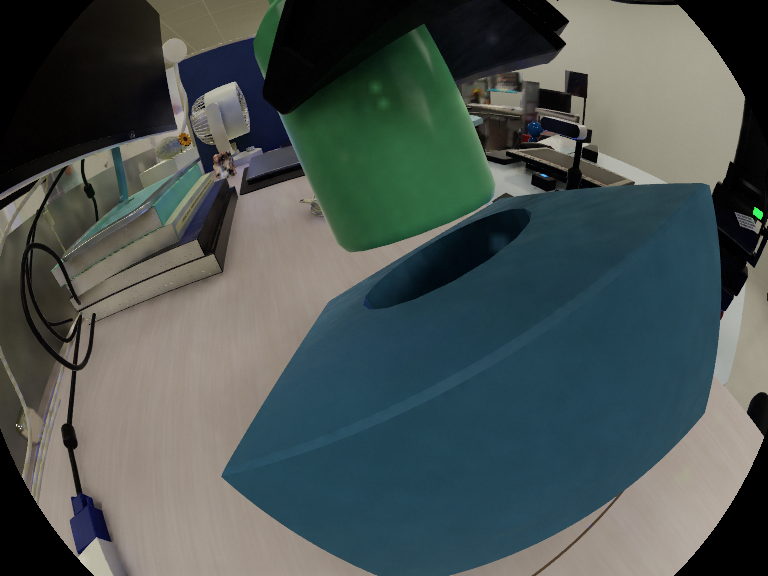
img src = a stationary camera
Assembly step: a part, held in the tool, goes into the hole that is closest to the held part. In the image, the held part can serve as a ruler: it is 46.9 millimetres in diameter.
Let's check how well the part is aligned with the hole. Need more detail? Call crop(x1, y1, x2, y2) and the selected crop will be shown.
crop(230, 20, 580, 370)
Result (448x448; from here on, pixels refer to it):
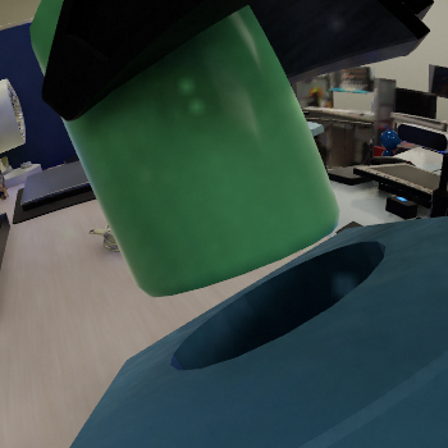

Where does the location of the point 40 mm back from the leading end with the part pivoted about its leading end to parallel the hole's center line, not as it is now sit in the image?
(146, 110)

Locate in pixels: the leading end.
(240, 253)

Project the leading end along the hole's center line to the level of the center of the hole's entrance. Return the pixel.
(267, 299)

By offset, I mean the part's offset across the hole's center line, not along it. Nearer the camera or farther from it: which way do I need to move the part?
Nearer the camera.

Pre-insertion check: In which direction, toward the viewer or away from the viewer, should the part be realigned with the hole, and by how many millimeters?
Toward the viewer, 2.8 mm

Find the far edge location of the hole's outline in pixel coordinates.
(263, 282)

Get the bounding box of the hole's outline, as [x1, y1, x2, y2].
[170, 241, 384, 369]

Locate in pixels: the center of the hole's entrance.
(273, 298)

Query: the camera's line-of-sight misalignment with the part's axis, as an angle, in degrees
81 degrees

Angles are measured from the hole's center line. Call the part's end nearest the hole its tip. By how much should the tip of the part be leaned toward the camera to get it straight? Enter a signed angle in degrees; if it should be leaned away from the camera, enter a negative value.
6°

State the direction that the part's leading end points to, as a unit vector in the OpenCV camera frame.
[0.38, 0.86, 0.33]

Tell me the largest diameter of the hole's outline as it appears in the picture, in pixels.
244 px

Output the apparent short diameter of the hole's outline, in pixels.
56 px

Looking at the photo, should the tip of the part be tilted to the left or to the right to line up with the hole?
To the right.
